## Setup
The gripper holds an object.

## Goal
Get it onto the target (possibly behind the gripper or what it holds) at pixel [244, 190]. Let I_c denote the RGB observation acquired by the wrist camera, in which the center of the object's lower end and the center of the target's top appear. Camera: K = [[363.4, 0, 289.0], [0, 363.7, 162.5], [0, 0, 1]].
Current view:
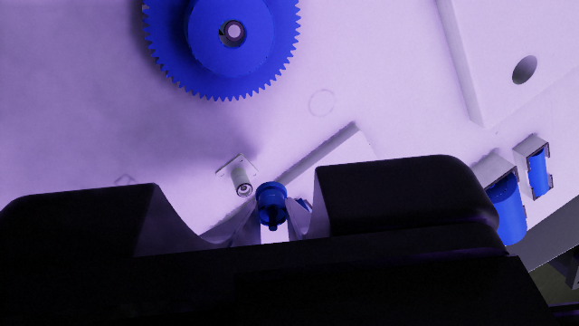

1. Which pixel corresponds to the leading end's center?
(271, 192)
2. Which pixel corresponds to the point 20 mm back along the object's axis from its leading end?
(272, 224)
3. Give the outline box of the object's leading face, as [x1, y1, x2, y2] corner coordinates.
[255, 180, 287, 204]
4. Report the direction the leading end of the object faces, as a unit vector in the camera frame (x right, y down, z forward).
[-0.07, -0.60, 0.80]
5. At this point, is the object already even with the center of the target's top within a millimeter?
no
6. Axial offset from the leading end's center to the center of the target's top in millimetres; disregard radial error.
13.4 mm
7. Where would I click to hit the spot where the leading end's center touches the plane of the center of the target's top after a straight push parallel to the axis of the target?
(263, 177)
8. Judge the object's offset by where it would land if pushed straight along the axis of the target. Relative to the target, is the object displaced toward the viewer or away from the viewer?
Toward the viewer
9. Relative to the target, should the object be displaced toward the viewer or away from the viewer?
Away from the viewer
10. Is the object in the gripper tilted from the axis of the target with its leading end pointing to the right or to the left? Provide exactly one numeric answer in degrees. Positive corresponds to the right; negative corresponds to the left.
+15
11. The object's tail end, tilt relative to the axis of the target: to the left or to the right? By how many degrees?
left, 15 deg
